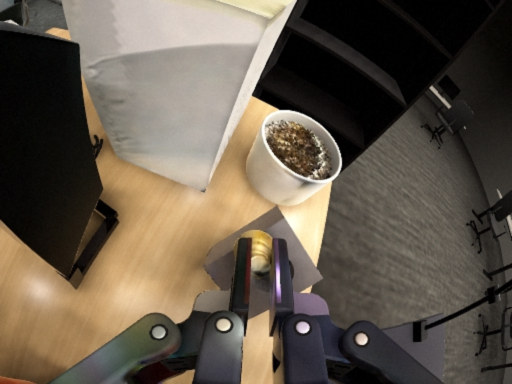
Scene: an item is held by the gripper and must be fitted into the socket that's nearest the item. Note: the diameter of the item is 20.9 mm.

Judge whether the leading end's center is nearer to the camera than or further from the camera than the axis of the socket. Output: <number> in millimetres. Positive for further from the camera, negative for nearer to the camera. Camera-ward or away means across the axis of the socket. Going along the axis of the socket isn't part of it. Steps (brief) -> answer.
Leading end at (255, 250), socket at (272, 273)
Gap along the axis ≈ 2.3 mm
Pushed straight in, it lands at (254, 248)
Its miss has a component of 26.8 px nearer to the camera
Scale that way ≈ 1.74 px/mm
Offset = 26.8 / 1.74 = 15.4 mm
Answer: -15.4
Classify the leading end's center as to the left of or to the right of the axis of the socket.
Left
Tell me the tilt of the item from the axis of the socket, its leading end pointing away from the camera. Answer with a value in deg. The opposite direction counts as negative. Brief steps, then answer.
If it were straight, the item would be seen about 22° from end-on
It's seen about 16° from end-on
Its rear end leans 22 - 16 = 6° nearer to the camera, so its leading end points further from the camera
Answer: 6
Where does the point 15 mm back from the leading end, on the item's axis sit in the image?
(256, 260)
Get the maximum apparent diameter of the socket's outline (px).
45
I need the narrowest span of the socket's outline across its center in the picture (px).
38
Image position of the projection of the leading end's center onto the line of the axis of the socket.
(272, 275)
